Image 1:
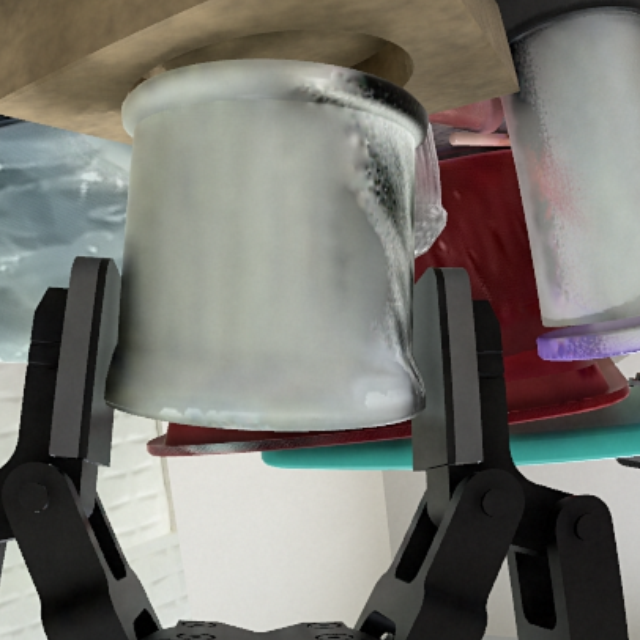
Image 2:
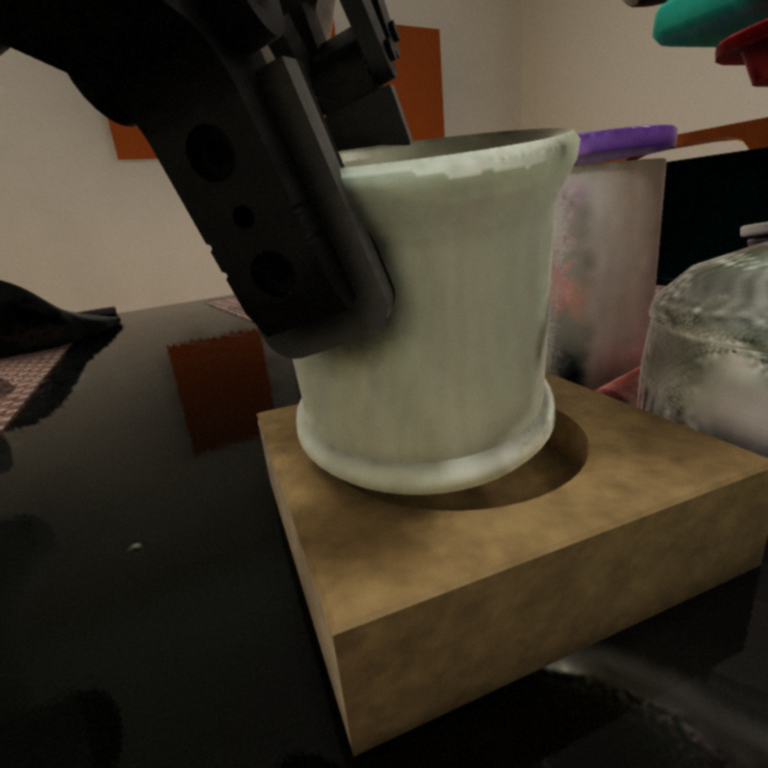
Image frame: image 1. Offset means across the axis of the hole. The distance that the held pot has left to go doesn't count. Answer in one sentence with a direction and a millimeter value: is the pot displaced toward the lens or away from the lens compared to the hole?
It is displaced 7.4 mm toward the lens.

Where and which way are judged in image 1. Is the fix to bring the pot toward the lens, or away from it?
Away from the lens, 7.4 mm.

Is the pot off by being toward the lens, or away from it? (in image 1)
Toward the lens, 7.4 mm.

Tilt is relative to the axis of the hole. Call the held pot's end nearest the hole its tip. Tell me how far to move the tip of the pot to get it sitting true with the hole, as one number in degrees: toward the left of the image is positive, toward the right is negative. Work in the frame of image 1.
10.0°

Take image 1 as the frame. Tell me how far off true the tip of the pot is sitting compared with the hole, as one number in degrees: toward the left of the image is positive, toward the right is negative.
-10.0°

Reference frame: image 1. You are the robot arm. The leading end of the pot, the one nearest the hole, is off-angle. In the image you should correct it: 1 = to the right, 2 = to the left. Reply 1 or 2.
2
